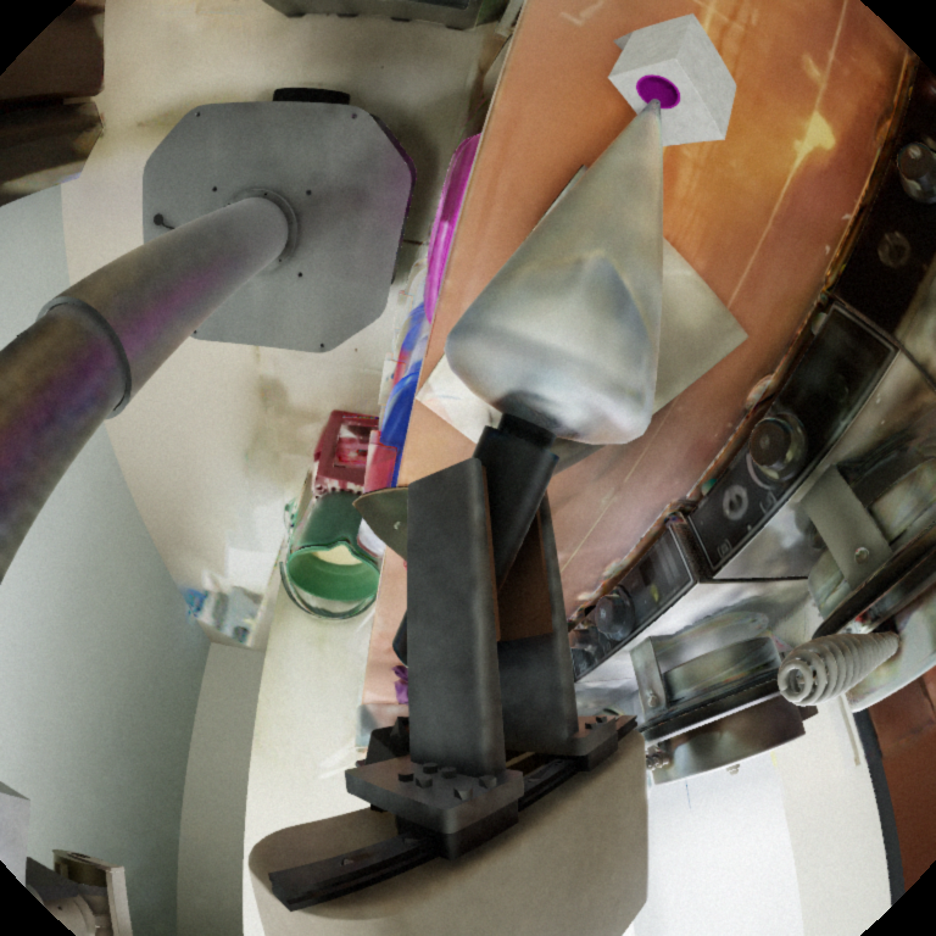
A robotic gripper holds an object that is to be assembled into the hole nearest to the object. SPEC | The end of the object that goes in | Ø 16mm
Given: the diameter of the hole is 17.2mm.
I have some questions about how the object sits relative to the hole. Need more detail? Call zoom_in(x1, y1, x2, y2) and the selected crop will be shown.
zoom_in(590, 50, 720, 180)
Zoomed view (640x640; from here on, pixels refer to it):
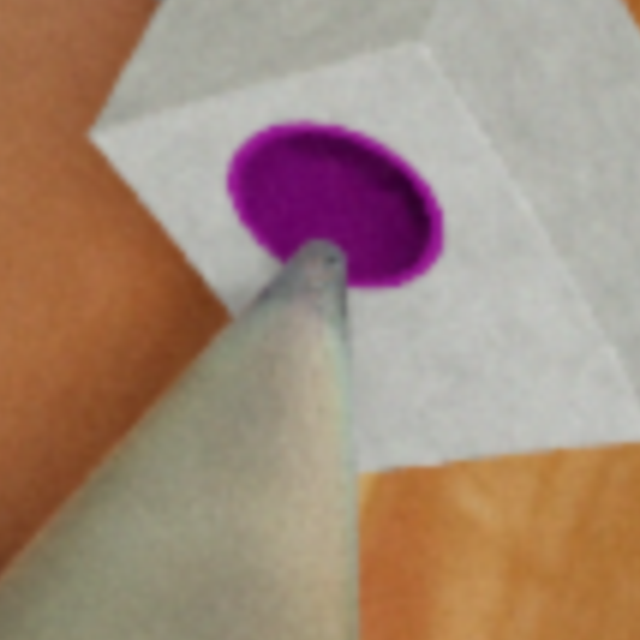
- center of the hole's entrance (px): (335, 207)
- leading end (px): (327, 245)
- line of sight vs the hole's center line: 38 degrees
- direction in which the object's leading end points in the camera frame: [0.39, -0.92, -0.06]
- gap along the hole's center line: 3.7 mm
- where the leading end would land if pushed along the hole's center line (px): (335, 224)
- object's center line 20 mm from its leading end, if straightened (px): (275, 369)

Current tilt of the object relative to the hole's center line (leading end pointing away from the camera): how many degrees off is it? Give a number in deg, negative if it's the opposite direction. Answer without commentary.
+1

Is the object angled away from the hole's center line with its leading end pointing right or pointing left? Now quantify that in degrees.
1 degree left

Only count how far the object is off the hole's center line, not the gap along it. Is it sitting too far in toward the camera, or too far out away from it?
Too far out away from it

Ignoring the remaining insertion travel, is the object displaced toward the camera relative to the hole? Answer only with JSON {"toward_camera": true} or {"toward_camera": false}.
{"toward_camera": false}
